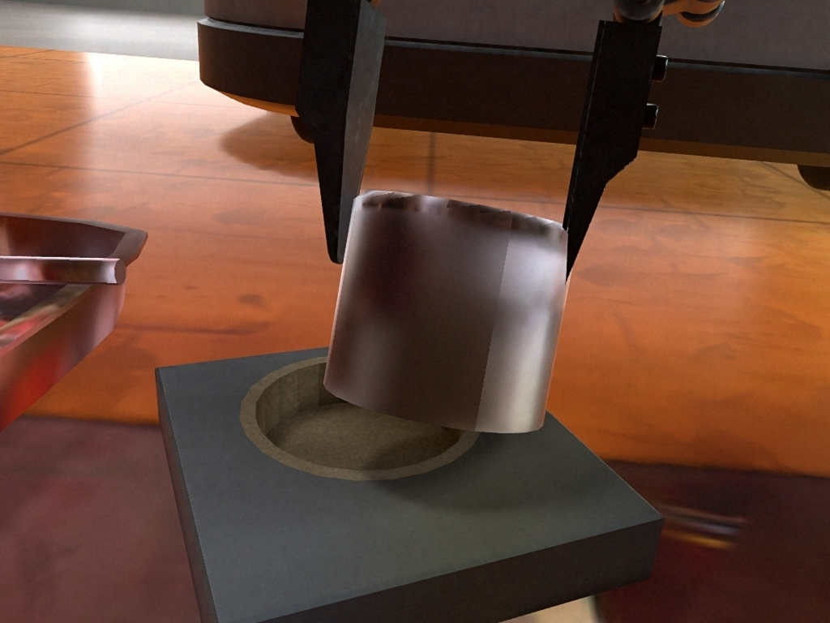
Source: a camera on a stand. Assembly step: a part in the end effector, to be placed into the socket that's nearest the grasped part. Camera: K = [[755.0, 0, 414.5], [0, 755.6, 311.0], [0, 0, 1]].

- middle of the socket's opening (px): x=362, y=408
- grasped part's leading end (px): x=432, y=401
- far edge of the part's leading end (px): x=425, y=382
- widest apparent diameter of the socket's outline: 213 px
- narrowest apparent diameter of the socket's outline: 110 px
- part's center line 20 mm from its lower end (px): x=447, y=319
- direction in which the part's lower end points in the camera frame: [-0.18, 0.98, 0.07]
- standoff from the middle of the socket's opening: 9.3 mm
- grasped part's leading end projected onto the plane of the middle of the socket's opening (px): x=430, y=434
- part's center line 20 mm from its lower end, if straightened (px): x=439, y=325
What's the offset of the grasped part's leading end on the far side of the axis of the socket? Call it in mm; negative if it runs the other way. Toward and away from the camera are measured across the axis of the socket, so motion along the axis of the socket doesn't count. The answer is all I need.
-10.5
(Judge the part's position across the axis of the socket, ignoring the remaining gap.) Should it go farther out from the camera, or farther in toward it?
Farther out from the camera, 10.5 mm.
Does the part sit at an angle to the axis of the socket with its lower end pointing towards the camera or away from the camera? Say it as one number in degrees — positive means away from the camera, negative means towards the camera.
-19.1
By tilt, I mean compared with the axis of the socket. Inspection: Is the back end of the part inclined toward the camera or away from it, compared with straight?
The back end is inclined 19.1° away from the camera.
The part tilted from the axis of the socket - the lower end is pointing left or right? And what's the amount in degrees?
6.4 degrees left
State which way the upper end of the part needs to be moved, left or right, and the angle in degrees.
Left, 6.4 degrees
